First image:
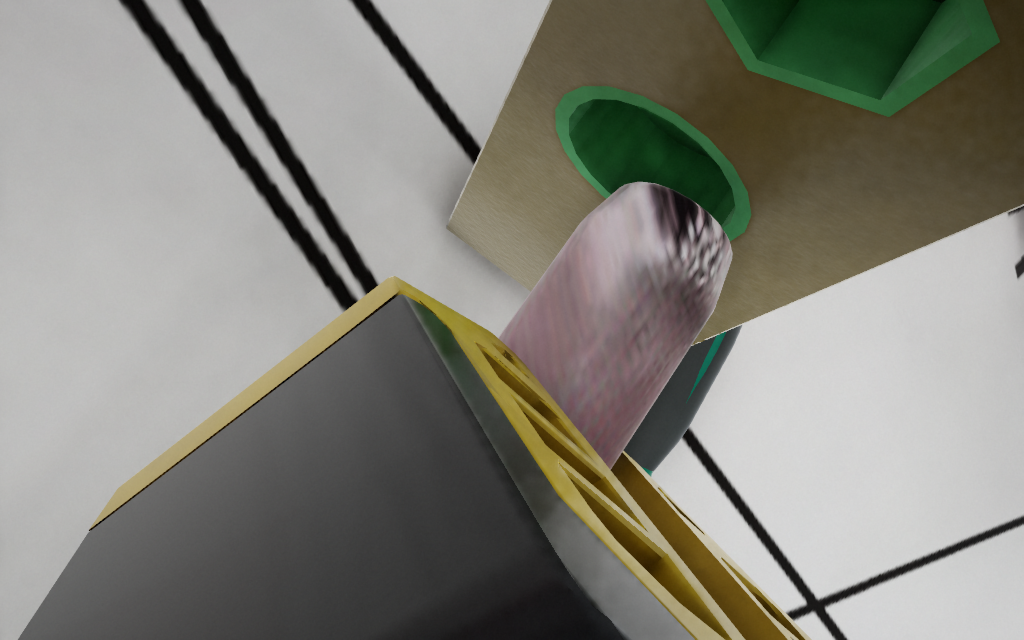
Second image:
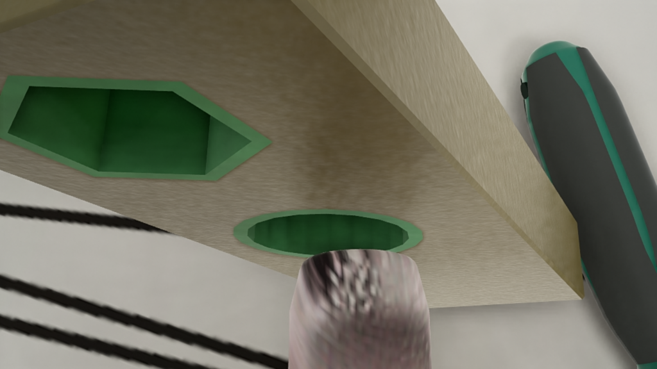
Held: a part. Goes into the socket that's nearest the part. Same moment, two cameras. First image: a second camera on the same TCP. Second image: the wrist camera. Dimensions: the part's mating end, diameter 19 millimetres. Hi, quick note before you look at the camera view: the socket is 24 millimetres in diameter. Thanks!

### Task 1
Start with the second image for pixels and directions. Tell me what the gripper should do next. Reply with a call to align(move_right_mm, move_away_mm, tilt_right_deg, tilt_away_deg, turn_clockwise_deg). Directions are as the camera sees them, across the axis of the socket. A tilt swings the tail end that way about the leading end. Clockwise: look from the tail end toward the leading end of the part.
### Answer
align(-4.5, 5.1, -1, -1, 0)
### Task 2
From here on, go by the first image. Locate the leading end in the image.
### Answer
(680, 215)
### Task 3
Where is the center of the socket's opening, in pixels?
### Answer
(648, 169)
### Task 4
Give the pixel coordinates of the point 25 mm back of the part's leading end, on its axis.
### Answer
(569, 379)
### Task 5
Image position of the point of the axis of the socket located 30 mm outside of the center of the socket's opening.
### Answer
(514, 358)
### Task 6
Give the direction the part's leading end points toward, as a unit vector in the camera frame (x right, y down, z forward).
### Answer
[0.56, -0.79, 0.25]
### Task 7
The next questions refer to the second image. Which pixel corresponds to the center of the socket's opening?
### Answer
(327, 237)
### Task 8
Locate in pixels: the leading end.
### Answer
(358, 253)
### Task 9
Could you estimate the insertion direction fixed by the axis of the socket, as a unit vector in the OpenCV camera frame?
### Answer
[0.02, -0.94, 0.33]
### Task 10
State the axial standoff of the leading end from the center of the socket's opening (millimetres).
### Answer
3.7 mm
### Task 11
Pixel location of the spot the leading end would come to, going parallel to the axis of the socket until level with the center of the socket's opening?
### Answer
(358, 228)
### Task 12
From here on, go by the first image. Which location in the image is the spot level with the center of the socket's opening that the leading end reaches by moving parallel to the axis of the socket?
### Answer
(696, 193)
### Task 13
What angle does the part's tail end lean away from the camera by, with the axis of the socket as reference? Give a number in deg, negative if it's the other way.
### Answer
2
